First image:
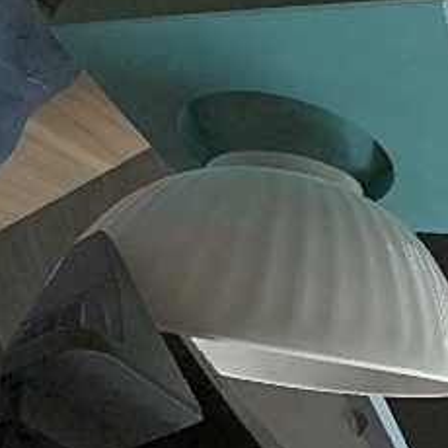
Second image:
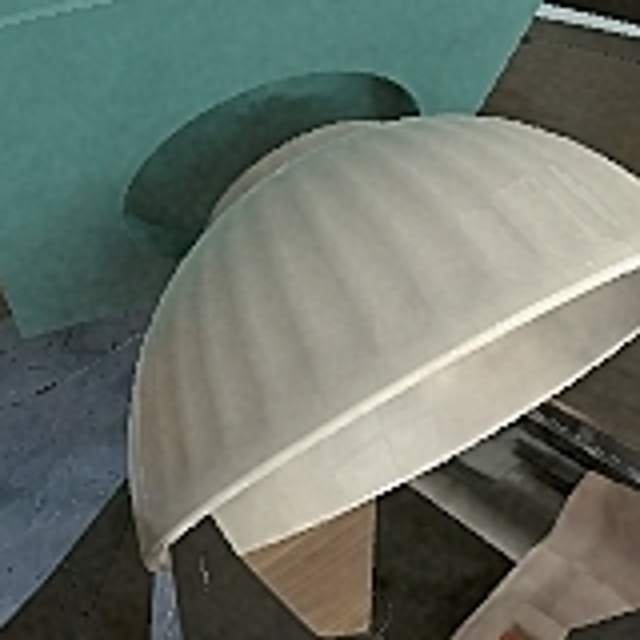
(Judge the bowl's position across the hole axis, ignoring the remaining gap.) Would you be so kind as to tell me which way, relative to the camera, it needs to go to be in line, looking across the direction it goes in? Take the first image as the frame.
Toward the camera
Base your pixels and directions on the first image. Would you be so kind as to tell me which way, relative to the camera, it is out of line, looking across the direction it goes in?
Away from the camera
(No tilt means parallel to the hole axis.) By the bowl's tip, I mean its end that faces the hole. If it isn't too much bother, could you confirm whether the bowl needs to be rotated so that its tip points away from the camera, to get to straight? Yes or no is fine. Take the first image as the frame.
Yes
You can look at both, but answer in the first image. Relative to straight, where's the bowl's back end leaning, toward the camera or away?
It's leaning away from the camera.
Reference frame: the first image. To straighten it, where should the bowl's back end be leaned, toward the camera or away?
It should be leaned toward the camera.
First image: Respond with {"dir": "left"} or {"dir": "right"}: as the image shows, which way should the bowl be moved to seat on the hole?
{"dir": "left"}
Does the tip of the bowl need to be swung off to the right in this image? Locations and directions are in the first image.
Yes.
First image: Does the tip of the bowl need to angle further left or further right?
Further right
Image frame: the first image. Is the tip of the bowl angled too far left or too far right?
Too far left
